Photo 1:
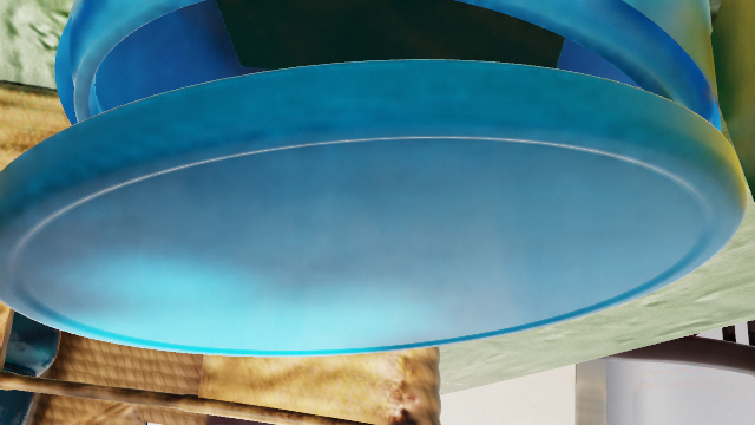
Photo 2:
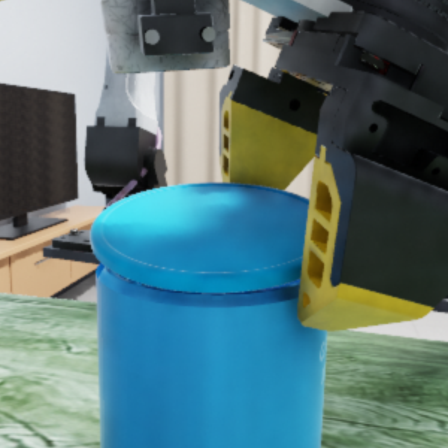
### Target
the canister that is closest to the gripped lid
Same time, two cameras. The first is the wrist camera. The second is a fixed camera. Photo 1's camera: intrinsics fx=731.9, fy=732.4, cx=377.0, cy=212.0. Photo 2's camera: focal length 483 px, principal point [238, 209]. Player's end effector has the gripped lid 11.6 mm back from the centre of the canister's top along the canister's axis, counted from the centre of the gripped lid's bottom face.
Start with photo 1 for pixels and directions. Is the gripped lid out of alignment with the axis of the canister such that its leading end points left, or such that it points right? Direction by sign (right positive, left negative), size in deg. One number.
-11

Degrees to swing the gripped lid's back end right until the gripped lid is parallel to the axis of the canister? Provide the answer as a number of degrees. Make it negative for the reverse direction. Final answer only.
-11

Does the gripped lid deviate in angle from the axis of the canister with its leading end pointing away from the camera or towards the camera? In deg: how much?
3° towards

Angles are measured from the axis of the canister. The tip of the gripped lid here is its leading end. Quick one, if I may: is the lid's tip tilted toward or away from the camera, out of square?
Toward

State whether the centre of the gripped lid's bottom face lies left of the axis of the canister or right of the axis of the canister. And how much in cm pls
0.06 cm left

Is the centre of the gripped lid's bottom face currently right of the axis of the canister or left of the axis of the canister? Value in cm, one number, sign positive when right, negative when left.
-0.06

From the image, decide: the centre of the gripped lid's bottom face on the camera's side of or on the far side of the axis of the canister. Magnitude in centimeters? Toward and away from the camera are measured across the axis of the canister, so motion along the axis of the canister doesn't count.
0.05 cm to the camera's side

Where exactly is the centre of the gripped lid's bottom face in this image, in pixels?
[365, 252]

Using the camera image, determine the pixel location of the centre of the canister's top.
[377, 184]

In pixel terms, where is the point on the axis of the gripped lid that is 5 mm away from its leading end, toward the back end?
[367, 285]

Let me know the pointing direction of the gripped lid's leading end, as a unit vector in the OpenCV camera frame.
[-0.08, -0.93, 0.37]

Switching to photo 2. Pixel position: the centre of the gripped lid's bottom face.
[216, 230]

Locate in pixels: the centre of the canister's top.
[215, 258]

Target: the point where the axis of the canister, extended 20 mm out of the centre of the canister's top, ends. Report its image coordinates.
[215, 211]

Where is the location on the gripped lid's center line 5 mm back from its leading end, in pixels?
[216, 219]

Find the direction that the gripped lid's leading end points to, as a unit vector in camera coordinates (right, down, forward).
[-0.02, 0.93, 0.36]

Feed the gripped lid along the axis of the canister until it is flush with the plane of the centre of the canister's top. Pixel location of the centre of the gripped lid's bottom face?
[216, 257]

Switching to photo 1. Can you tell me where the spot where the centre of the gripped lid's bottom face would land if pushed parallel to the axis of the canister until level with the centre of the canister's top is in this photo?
[374, 182]

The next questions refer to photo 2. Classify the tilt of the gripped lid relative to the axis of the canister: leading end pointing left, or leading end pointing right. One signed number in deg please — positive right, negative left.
1

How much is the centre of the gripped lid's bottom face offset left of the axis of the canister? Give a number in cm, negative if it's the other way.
-0.04

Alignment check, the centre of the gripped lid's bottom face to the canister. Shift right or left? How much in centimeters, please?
0.04 cm left
